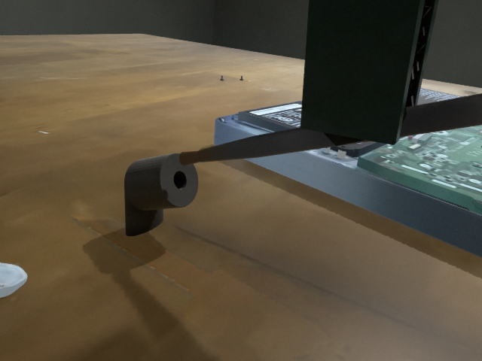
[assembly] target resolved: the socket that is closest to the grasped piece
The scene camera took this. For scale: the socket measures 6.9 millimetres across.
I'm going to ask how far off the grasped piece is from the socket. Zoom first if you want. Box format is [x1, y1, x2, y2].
[120, 80, 270, 230]
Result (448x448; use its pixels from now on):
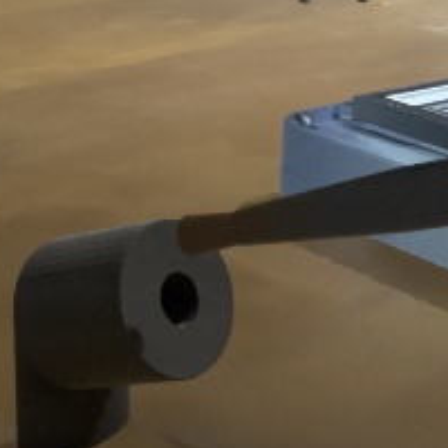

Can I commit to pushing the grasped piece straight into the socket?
No. Move the grasped piece 7.5 mm down in the image and 2.9 mm away from the camera. Then slide it straight in.
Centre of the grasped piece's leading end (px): [191, 236]
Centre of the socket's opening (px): [179, 298]
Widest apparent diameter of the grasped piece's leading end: 43 px
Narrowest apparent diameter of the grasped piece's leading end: 28 px
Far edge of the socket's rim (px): [198, 295]
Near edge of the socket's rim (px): [160, 302]
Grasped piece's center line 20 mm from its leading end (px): [322, 214]
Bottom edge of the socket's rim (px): [184, 326]
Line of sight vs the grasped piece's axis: 48°
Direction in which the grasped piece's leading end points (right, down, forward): [-0.81, 0.09, 0.57]

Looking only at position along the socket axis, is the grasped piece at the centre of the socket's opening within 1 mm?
No
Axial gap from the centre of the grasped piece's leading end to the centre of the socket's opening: 6.4 mm
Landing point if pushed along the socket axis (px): [154, 242]
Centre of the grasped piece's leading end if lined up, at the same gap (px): [216, 293]
